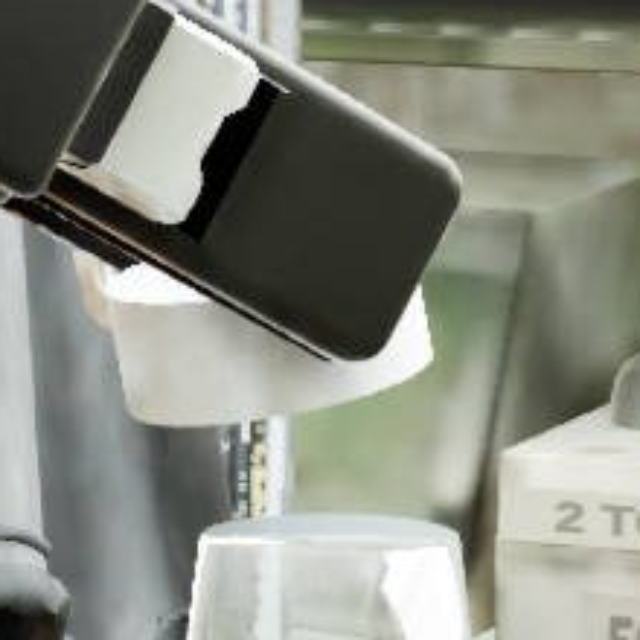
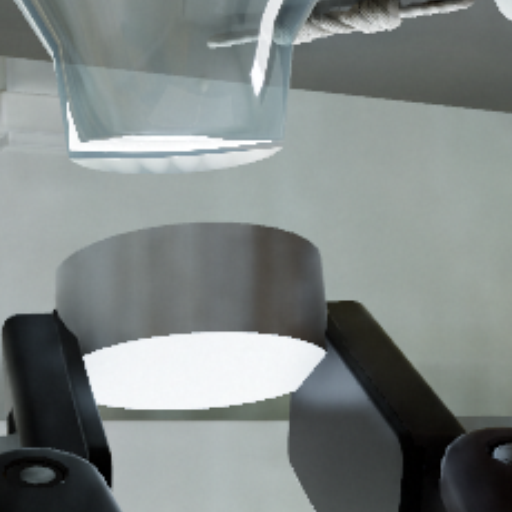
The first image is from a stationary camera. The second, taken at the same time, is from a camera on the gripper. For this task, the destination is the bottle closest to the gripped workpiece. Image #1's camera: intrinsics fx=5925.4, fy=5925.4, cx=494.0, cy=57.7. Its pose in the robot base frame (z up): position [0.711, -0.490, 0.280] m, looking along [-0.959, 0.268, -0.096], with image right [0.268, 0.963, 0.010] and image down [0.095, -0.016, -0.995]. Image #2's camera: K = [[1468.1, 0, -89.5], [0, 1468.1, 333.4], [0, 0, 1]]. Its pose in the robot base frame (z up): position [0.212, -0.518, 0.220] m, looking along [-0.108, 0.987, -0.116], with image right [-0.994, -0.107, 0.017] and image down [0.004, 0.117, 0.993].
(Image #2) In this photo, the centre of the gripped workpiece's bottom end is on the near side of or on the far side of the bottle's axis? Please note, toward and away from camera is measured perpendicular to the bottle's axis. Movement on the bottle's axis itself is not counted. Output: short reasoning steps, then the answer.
Image #2: leading end at [185, 272], bottle at [175, 150]
Image #1: leading end at [280, 381], bottle at [329, 535]
Let g be the gap along the axis, d the offset away from image #2's camera, and s the offset to the right in image #2
s ≈ 0.6 mm
In image #2 it looks 13.7 mm out along the axis: 0.97 g + 0.23 d = 13.7
In image #1 it looks -4.9 mm across the axis (right is positive): 0.86 d - 0.51 s = -4.9
Solving: g = 15.4 mm, d = -5.3 mm
Answer: Near side
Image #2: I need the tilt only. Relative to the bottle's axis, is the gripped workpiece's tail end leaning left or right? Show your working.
Leading end at [185, 272]
10 mm back along its center line: [192, 357]
If it were straight, that would be at [189, 360]
The difference has a component of 3.0 px right
At about 9.15 px/mm, that's 3.0 / 9.15 = 0.3 mm
Its tail end leans asin(0.3 / 10) = 2° that way, so its leading end points left
Answer: Right
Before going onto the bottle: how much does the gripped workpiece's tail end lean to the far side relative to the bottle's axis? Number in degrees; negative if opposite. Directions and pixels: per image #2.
-11
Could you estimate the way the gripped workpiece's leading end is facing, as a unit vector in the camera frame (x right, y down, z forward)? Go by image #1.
[0.17, 0.97, 0.17]
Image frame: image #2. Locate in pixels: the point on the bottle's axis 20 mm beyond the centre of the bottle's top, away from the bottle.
[181, 319]
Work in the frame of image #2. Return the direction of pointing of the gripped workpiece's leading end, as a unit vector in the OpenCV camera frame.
[-0.01, -0.95, 0.31]
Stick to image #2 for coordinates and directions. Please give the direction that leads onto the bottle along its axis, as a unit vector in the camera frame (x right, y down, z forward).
[-0.02, -0.99, 0.12]
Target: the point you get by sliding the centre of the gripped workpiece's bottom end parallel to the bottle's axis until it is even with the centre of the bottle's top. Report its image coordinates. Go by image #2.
[180, 139]
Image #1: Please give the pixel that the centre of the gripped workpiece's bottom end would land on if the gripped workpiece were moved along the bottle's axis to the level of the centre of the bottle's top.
[279, 539]
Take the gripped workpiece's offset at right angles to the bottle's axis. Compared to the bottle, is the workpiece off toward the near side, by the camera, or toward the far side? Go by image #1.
Toward the near side, 2.1 mm.
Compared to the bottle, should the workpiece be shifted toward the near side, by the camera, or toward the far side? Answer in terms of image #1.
Toward the far side, 2.1 mm.
